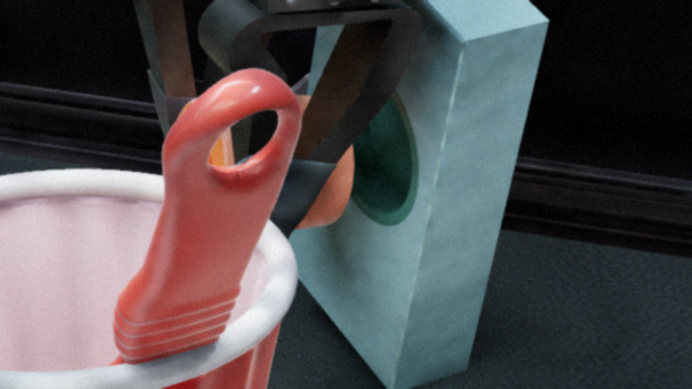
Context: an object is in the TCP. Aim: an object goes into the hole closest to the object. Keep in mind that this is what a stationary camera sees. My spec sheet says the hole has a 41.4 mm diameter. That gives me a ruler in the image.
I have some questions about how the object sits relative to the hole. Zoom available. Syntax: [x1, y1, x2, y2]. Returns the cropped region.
[150, 10, 460, 320]
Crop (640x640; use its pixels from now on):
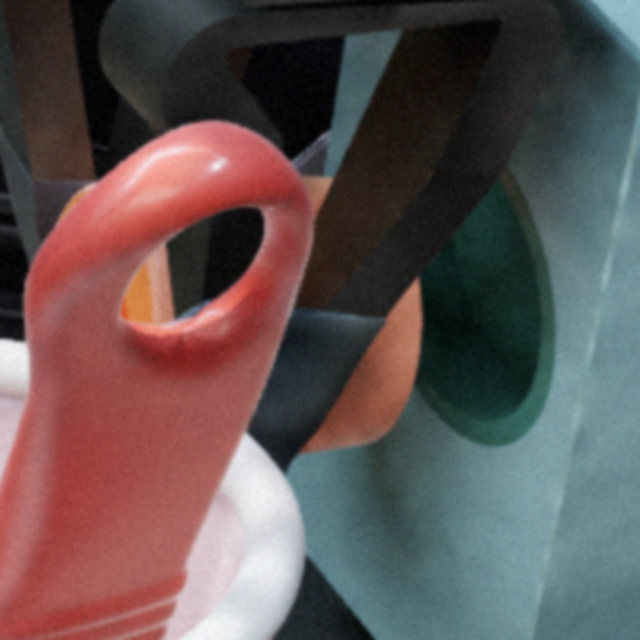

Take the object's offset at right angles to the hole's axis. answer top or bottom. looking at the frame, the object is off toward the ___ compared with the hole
bottom

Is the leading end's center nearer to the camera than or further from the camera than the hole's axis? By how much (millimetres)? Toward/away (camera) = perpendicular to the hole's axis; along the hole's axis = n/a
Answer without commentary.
Further, 6 mm

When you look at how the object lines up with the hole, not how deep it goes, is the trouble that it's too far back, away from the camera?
Yes

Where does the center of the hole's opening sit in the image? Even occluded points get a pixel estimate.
x=457, y=275

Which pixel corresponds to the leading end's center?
x=360, y=312

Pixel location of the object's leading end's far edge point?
x=299, y=327

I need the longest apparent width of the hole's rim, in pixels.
302 px

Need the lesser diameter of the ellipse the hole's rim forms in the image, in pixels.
148 px

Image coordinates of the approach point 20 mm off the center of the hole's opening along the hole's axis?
x=332, y=307

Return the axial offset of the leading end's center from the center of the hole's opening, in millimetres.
13 mm

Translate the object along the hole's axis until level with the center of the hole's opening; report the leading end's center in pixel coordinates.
x=439, y=292

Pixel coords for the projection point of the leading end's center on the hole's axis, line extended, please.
x=378, y=295
